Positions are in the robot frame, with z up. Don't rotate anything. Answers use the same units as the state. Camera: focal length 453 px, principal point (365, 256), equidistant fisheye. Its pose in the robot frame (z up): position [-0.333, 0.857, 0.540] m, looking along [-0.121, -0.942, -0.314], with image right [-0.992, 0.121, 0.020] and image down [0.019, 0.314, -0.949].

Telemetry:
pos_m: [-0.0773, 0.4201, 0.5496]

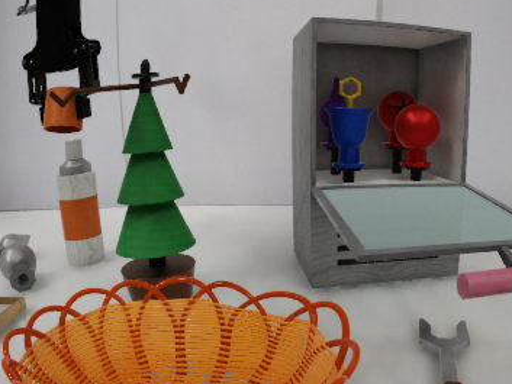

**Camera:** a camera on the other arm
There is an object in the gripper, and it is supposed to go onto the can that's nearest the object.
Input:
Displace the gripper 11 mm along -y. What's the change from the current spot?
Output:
[0.0000, -0.0110, 0.0000]
